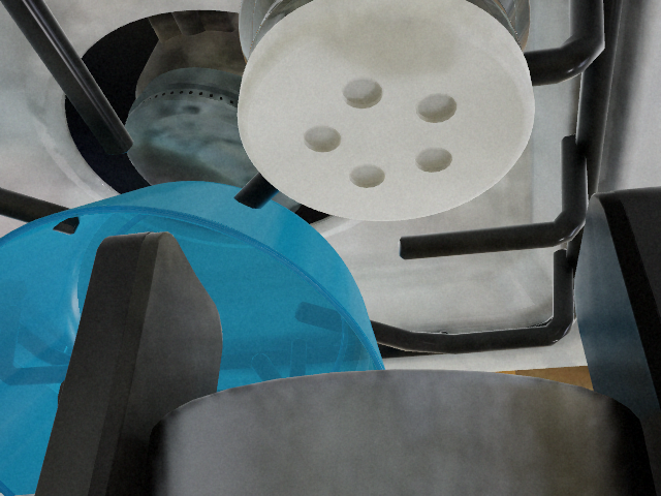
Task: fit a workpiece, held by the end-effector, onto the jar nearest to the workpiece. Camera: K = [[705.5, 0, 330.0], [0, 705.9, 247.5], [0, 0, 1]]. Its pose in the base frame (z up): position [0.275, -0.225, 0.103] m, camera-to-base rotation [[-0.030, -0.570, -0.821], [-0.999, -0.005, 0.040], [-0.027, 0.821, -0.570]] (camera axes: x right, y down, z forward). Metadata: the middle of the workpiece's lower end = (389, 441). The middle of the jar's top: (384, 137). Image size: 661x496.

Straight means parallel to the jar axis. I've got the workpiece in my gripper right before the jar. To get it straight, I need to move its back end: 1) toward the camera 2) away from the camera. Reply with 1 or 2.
1

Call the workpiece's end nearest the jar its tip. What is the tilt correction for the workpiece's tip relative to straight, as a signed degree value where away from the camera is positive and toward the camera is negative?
+7°

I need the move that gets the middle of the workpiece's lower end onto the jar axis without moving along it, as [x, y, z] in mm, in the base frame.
[-4.5, -0.3, 0.0]

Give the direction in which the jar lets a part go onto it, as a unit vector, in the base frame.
[0.00, 0.00, -1.00]

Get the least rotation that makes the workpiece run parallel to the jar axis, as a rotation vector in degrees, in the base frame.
[-1, 7, 0]

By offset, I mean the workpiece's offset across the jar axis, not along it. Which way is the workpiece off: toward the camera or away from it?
Toward the camera, 4.5 mm.

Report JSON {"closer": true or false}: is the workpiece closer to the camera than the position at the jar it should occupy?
{"closer": true}

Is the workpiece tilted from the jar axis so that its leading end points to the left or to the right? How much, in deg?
left, 1 degree
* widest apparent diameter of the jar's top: 298 px
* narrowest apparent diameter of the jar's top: 210 px
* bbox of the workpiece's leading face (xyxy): [150, 364, 639, 483]
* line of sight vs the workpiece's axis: 77 degrees
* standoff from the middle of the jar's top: 42.9 mm
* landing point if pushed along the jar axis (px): (382, 113)
